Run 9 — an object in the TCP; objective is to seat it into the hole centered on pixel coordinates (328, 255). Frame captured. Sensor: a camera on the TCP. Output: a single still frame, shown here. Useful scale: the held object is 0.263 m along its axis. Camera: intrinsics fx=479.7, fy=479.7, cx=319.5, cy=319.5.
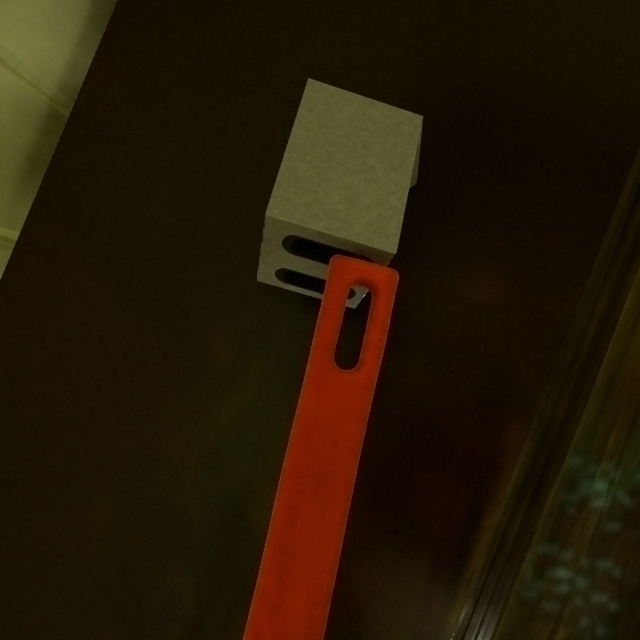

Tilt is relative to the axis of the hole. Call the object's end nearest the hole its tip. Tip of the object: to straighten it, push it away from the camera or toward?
Away
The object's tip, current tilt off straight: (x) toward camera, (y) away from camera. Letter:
x
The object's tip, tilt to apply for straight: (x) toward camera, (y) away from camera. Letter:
y
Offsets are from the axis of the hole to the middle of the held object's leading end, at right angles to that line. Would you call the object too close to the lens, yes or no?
Yes
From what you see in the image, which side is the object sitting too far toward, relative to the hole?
The right
